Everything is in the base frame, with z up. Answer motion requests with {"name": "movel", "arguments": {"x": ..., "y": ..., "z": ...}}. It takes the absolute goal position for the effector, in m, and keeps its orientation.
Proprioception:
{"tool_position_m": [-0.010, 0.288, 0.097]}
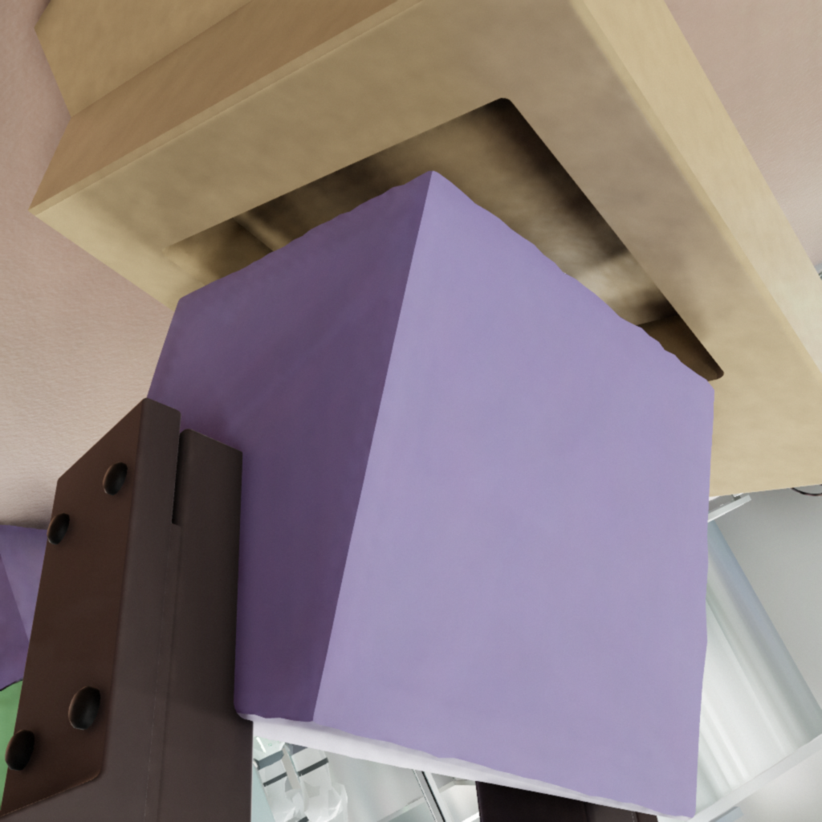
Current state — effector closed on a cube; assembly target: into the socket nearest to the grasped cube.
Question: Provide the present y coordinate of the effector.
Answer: 0.288
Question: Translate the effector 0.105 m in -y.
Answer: {"name": "movel", "arguments": {"x": -0.010, "y": 0.183, "z": 0.097}}
